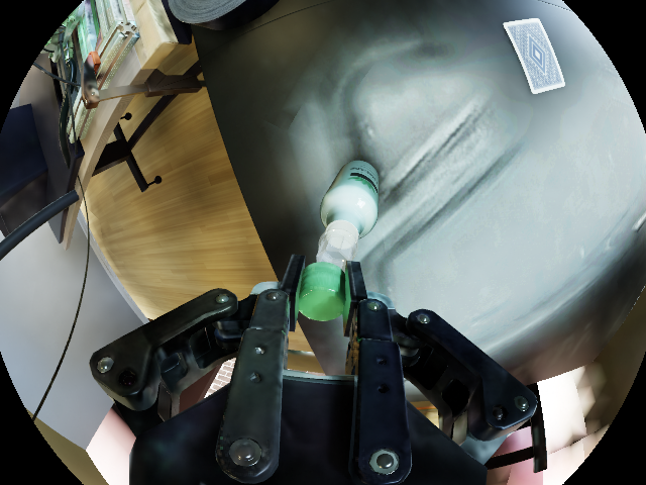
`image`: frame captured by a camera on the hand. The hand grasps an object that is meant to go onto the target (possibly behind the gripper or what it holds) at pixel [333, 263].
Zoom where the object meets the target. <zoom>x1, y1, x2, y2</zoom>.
<zoom>270, 230, 380, 340</zoom>
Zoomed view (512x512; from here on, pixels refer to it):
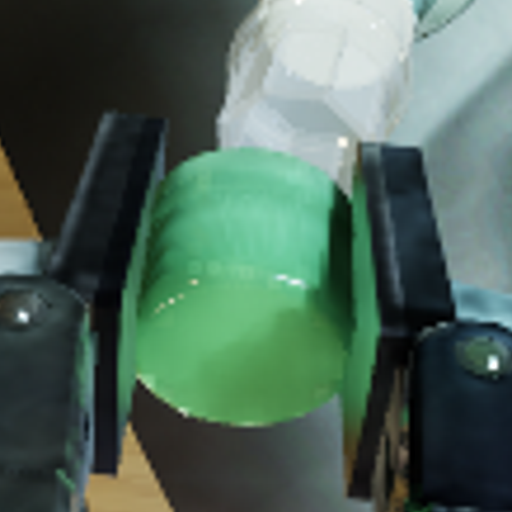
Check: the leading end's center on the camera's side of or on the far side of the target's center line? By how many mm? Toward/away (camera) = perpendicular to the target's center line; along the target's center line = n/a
3 mm to the far side
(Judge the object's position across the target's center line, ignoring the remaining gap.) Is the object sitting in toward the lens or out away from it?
out
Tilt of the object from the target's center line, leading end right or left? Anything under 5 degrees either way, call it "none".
left
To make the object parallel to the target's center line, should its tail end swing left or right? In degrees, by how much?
11 degrees left
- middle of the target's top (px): (295, 154)
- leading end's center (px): (249, 230)
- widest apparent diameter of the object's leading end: 215 px
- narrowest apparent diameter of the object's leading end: 159 px
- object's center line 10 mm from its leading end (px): (245, 292)
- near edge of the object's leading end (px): (274, 147)
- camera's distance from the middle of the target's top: 13.5 cm
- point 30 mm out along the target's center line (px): (239, 331)
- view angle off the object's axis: 42 degrees
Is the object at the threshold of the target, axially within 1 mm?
no
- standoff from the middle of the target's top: 12 mm
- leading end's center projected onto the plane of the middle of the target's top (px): (270, 167)
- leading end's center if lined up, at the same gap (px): (275, 217)
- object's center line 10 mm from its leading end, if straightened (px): (228, 290)
